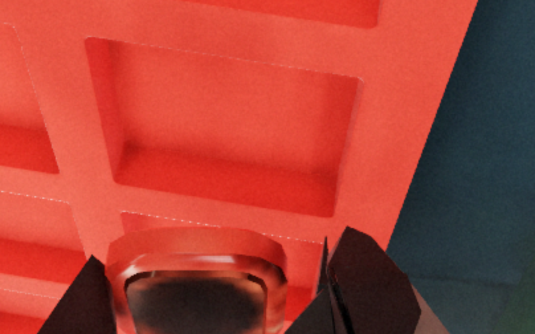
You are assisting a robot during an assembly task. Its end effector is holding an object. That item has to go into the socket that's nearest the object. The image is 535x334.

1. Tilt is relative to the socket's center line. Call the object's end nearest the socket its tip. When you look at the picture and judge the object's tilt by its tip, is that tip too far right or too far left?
The tip is too far left.
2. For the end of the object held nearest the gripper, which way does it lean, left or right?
right
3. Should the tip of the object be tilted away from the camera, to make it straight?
No
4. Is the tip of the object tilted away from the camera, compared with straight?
Yes
